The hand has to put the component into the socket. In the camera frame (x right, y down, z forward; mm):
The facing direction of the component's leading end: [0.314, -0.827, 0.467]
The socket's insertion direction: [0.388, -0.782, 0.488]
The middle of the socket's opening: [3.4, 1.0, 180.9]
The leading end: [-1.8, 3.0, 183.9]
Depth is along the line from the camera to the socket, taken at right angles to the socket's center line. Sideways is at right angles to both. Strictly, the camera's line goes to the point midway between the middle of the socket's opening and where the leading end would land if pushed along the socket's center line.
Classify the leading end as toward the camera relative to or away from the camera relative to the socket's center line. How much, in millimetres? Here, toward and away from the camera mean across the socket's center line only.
5 mm away
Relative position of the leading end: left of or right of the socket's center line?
Left
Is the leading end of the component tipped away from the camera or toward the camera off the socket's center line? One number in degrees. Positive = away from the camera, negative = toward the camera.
-1.3
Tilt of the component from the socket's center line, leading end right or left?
Left
